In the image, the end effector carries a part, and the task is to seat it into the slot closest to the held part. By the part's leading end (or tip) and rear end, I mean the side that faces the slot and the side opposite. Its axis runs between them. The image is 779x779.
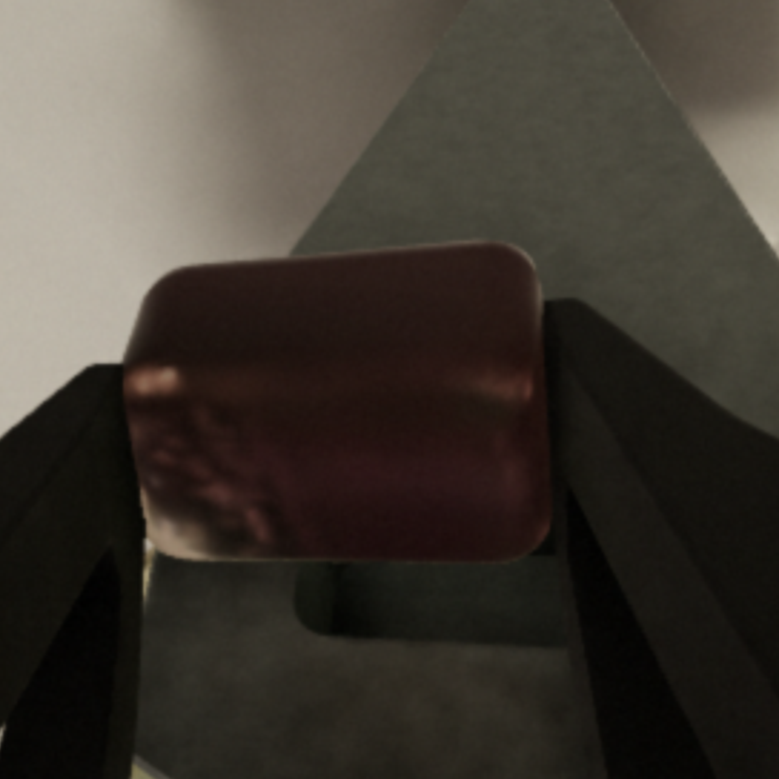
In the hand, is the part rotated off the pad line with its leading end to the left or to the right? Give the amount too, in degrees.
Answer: 8° right
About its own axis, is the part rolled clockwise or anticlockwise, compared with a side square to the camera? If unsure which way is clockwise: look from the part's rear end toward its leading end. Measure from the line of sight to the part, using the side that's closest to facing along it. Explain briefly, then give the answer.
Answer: Across its leading end, its midline runs from (170, 507) to (547, 502)
Square to the camera, that would run from (167, 560) to (539, 450)
So it's rolled about 21° clockwise
Final answer: Clockwise
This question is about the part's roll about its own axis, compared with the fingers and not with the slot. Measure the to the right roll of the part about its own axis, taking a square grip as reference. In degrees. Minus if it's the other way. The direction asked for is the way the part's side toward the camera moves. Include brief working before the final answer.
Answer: Across its leading end, its midline runs from (170, 507) to (547, 502)
Square in the fingers, that would run from (165, 531) to (547, 478)
So it's rolled about 9° to the left
Final answer: -9
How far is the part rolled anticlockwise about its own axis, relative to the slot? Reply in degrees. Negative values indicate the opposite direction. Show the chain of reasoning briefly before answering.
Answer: Across its leading end, its midline runs from (170, 507) to (547, 502)
Matched to the slot, that would run from (170, 506) to (547, 503)
So it's rolled about 0°
Final answer: 0
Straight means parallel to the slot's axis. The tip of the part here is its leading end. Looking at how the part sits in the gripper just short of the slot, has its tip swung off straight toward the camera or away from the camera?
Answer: Its tip has swung 9° toward the camera.
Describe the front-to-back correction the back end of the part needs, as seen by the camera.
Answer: Leaning toward the camera
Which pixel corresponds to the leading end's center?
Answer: (353, 505)
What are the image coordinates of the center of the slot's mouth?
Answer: (494, 560)
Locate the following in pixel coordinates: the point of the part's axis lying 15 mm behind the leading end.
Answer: (313, 372)
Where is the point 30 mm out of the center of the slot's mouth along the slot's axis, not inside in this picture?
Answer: (435, 349)
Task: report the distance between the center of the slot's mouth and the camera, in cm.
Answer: 16.0 cm
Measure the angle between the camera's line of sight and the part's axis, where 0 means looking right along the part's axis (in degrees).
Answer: 43
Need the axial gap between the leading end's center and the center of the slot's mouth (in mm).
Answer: 13.5
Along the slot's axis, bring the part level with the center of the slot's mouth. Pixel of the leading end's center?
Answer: (384, 590)
